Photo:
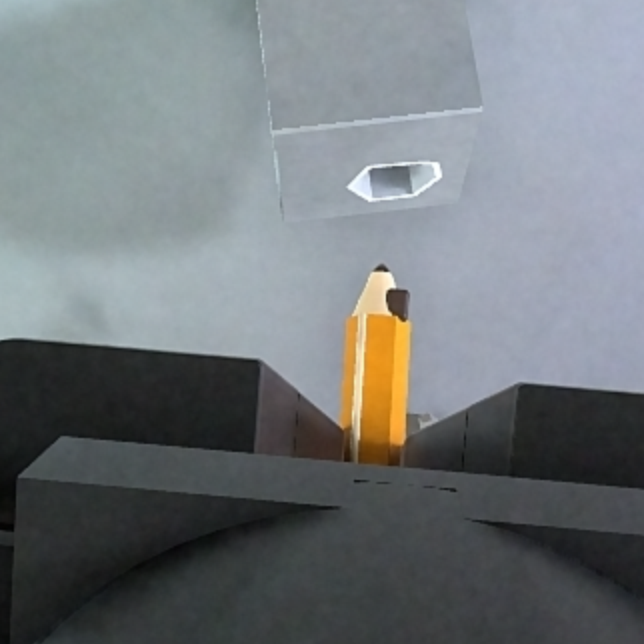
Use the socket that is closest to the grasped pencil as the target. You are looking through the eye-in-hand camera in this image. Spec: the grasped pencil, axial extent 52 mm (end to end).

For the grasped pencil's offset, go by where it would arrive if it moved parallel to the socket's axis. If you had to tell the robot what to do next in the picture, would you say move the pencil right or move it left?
I'd say move it right.
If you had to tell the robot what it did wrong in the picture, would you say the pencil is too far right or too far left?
I'd say it's too far left.
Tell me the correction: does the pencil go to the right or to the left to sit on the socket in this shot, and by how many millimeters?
To the right, 4 millimeters
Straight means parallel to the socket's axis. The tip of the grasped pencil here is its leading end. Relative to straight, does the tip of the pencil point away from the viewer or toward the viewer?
toward
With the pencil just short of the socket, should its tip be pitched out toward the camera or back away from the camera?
Back away from the camera
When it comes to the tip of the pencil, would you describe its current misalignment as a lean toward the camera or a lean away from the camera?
Toward
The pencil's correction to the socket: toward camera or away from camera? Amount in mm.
Toward camera, 4 mm.
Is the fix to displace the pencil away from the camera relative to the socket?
No
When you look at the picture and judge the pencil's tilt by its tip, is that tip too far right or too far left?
The tip is too far right.
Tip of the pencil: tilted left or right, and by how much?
Right by 11.1°
